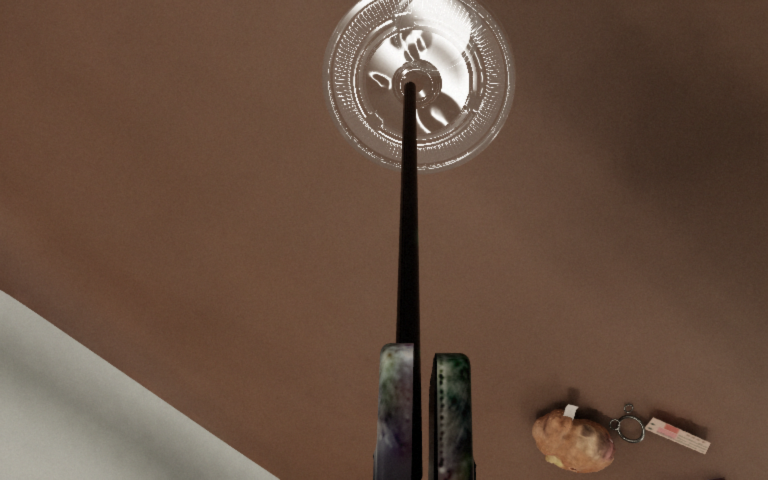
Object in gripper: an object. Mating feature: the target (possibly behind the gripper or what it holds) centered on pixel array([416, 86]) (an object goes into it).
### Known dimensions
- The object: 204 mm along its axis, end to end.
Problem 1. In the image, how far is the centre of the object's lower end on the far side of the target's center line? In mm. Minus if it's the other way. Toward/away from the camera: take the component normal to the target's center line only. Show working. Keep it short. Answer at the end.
Leading end at (409, 87), target at (416, 86)
Gap along the axis ≈ 26.3 mm
Pushed straight in, it lands at (415, 72)
Its miss has a component of 12.8 px nearer to the camera
Scale that way ≈ 1.94 px/mm
Offset = 12.8 / 1.94 = 6.6 mm
Answer: -6.6
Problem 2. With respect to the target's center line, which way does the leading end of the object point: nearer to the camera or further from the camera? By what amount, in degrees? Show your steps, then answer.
Leading end at (409, 87)
50 mm back along its center line: (409, 131)
If it were straight, that would be at (396, 123)
The difference has a component of 3.2 px further from the camera
At about 2.37 px/mm, that's 3.2 / 2.37 = 1.4 mm
Its rear end leans asin(1.4 / 50) = 2° that way, so its leading end points nearer to the camera
Answer: nearer, 2°
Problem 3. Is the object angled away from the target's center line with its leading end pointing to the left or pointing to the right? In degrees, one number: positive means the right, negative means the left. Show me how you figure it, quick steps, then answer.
Leading end at (409, 87)
50 mm back along its center line: (409, 131)
If it were straight, that would be at (396, 123)
The difference has a component of 14.7 px to the right
At about 2.5 px/mm, that's 14.7 / 2.5 = 5.9 mm
Its rear end leans asin(5.9 / 50) = 7° that way, so its leading end points to the left
Answer: -7
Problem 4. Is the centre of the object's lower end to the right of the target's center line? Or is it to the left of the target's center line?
left
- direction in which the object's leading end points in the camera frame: [0.04, -0.57, 0.82]
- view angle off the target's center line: 17°
